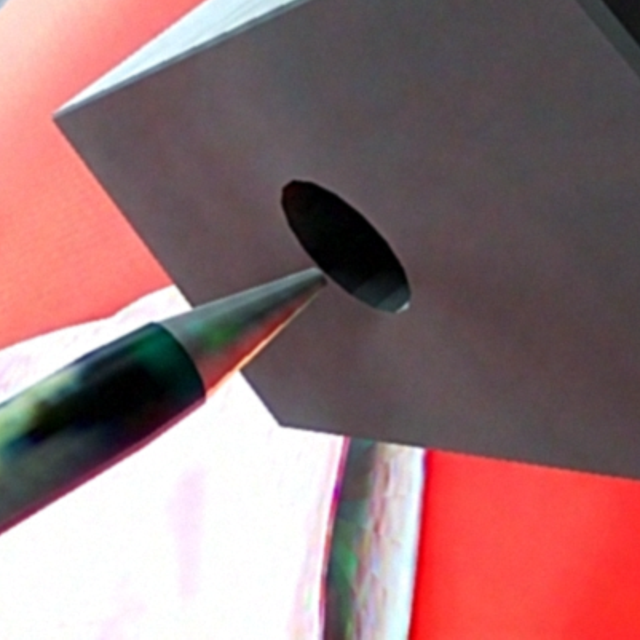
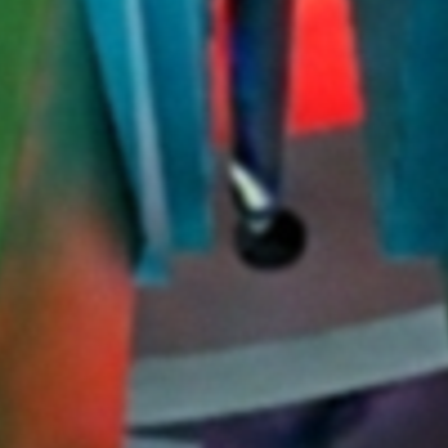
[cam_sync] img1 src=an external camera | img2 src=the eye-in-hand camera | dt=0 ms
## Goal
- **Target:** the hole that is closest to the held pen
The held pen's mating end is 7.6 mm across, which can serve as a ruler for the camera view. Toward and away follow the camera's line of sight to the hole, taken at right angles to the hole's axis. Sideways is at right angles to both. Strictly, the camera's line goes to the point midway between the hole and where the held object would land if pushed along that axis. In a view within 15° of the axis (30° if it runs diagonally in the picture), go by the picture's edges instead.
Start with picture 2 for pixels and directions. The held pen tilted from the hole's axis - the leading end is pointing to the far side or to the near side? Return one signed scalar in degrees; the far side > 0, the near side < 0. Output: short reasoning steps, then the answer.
If it were straight, the held pen would be seen about 26° from end-on
It's seen about 18° from end-on
Its rear end leans 26 - 18 = 8° to the near side, so its leading end points to the far side
Answer: +8
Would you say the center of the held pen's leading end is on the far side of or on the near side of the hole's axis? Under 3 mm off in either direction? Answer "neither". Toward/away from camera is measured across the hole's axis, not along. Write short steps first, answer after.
Picture 2: leading end at (257,228), hole at (269,237)
Picture 1: leading end at (320,276), hole at (343,246)
Let g be the gap along the axis, d the offset away from picture 2's camera, and s the offset to the right in picture 2
s ≈ -1.9 mm
In picture 2 it looks 1.6 mm out along the axis: 0.43 g + 0.9 d + 0.01 s = 1.6
In picture 1 it looks 3.0 mm out along the axis: 0.91 g + 0.17 d + 0.37 s = 3.0
Solving: g = 4.1 mm, d = -0.2 mm
Answer: neither
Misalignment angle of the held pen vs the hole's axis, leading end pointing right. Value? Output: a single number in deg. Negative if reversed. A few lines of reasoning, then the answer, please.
Leading end at (257,228)
50 mm back along its center line: (258,107)
If it were straight, that would be at (252,66)
The difference has a component of 5.6 px right
At about 7.77 px/mm, that's 5.6 / 7.77 = 0.7 mm
Its rear end leans asin(0.7 / 50) = 1° that way, so its leading end points left
Answer: -1
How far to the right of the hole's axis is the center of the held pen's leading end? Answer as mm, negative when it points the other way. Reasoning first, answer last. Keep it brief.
Leading end at (257,228), hole at (269,237)
Gap along the axis ≈ 4.1 mm
Pushed straight in, it lands at (258,238)
Its miss has a component of 11.2 px left
Scale that way ≈ 5.82 px/mm
Offset = 11.2 / 5.82 = 1.9 mm
Answer: -1.9
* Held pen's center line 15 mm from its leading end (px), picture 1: (165,369)
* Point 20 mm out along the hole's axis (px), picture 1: (158,395)
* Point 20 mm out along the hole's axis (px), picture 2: (268,185)
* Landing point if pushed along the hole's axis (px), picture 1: (357,246)
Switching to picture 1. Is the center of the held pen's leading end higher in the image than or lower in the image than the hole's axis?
Lower
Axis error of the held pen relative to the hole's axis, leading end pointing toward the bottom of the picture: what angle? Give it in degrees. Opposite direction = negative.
+7
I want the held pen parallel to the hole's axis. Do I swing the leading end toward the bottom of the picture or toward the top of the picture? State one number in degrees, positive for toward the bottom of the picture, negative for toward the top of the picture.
-7
